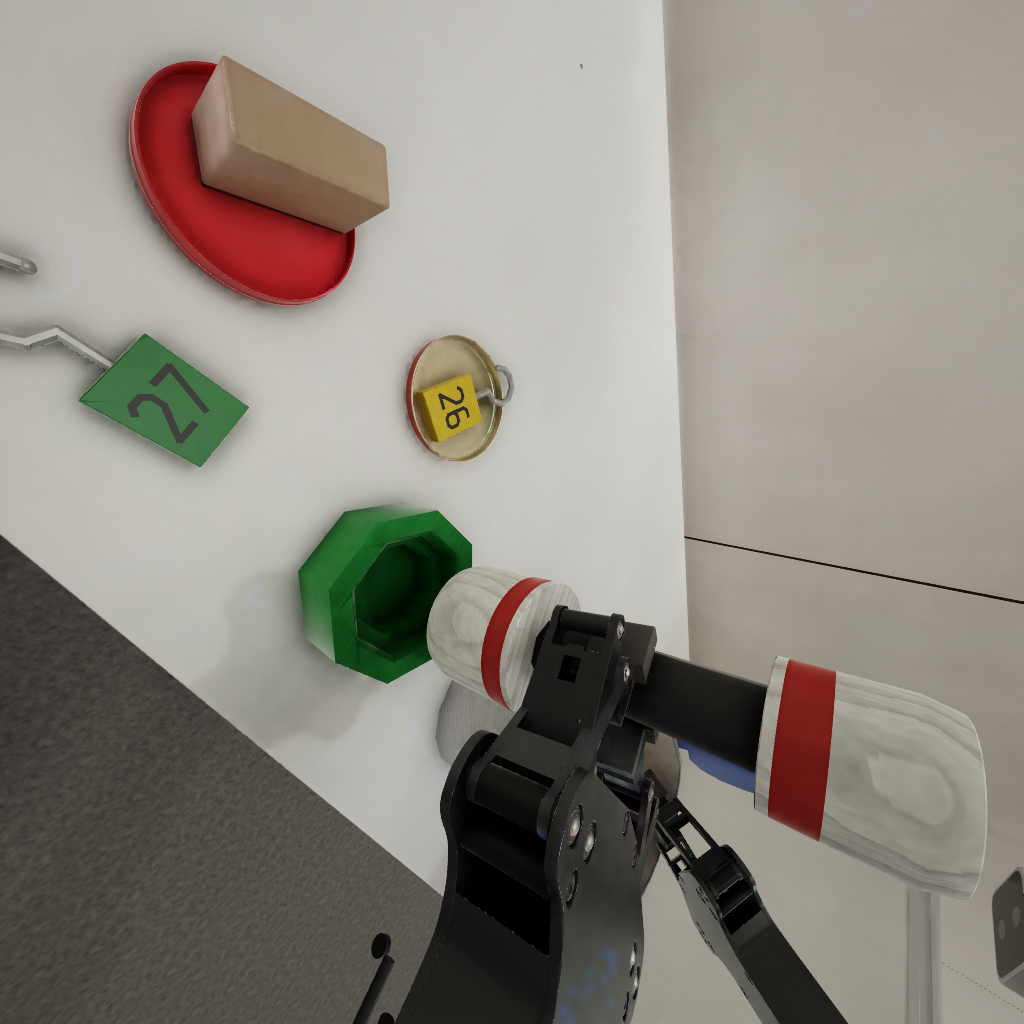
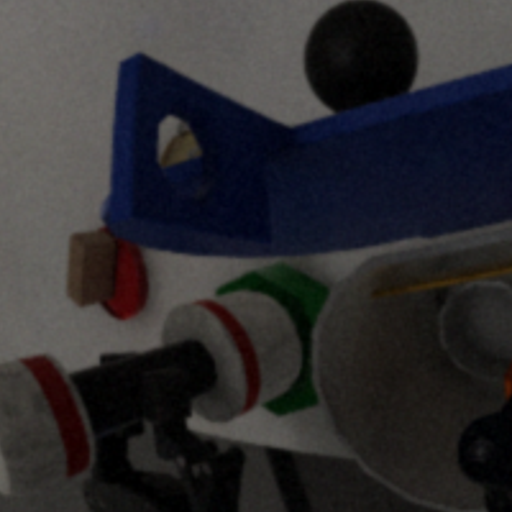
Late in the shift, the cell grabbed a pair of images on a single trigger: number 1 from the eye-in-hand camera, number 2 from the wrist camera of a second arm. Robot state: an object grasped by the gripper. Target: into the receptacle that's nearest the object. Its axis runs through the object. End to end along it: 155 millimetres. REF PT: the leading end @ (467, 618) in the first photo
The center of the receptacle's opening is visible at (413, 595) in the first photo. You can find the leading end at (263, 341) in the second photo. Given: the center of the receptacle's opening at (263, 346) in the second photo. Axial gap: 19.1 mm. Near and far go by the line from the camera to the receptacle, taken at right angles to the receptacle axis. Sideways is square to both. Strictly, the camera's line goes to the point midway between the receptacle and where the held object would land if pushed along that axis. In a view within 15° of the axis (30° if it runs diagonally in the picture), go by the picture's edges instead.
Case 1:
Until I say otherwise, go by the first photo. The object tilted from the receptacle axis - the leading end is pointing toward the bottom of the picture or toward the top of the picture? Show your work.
Leading end at (467, 618)
50 mm back along its center line: (557, 651)
If it were straight, that would be at (556, 661)
The difference has a component of 9.1 px toward the top of the picture
At about 2.68 px/mm, that's 9.1 / 2.68 = 3.4 mm
Its rear end leans asin(3.4 / 50) = 4° that way, so its leading end points toward the bottom of the picture
=> down

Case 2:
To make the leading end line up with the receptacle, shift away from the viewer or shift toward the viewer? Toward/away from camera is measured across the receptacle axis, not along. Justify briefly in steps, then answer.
The first photo: leading end at (467, 618), receptacle at (413, 595)
The second photo: leading end at (263, 341), receptacle at (263, 346)
Let g be the gap along the axis, d the offset away from the first photo's camera, and s the offset downward in the first photo
s ≈ -1.3 mm
In the first photo it looks 27.4 mm out along the axis: 0.67 g + 0.74 d = 27.4
In the second photo it looks -1.3 mm out along the axis: 0.68 g - 0.73 d - 0.03 s = -1.3
Solving: g = 19.2 mm, d = 19.7 mm
=> toward
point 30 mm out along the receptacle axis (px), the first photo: (457, 617)
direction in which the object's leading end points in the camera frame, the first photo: [-0.77, -0.09, 0.63]
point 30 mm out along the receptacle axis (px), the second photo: (230, 363)
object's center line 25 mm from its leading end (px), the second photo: (230, 353)
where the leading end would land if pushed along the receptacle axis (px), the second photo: (285, 330)
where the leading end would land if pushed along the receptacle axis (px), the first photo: (441, 606)
